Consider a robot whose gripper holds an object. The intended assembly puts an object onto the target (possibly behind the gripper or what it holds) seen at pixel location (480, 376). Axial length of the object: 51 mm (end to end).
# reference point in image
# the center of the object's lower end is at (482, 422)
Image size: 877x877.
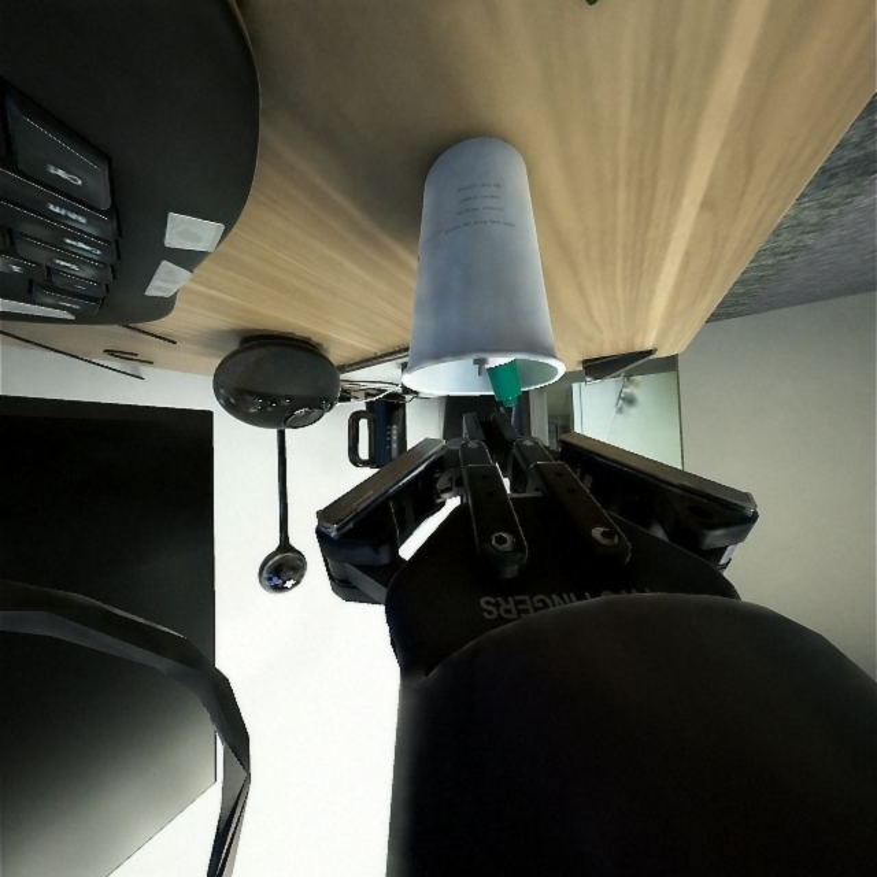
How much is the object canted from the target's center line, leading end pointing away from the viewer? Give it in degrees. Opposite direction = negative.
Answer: 3
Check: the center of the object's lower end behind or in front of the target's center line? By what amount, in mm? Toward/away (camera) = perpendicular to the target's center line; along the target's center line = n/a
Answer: Can't tell exactly from this view: probably between 0 mm and 15 mm behind. I'd look again from closer, or from another side.
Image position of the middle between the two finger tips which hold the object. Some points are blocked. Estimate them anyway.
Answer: (482, 427)
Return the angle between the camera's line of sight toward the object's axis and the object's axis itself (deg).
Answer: 83
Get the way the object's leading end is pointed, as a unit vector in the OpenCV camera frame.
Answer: [-0.03, -1.00, 0.07]
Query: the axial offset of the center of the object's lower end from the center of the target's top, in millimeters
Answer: 26
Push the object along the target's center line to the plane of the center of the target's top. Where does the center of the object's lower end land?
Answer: (480, 377)
